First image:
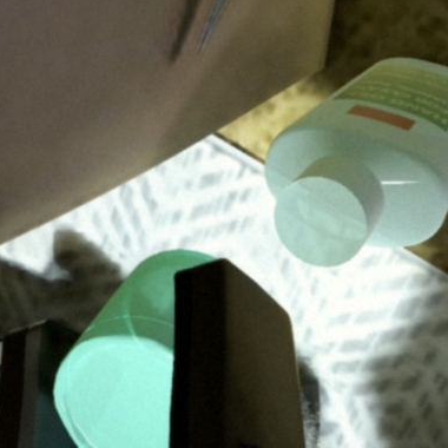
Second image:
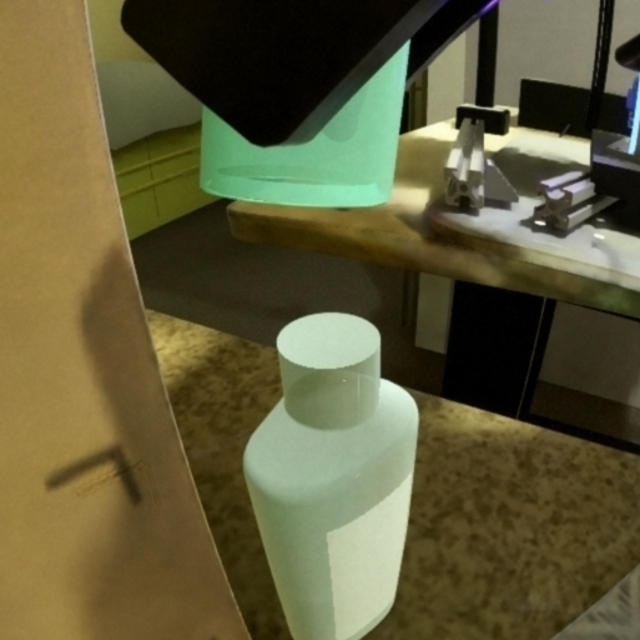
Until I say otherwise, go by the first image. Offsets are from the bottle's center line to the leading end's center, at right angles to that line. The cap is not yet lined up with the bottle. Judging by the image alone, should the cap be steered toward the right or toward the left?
Toward the right

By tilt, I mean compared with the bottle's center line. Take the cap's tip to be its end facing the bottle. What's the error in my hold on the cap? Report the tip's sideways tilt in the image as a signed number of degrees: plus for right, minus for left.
-10°

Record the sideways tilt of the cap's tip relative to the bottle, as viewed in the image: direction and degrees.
Left, 10°

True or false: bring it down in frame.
False

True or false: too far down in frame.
True

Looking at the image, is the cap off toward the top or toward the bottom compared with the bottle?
It's off toward the bottom of the image.
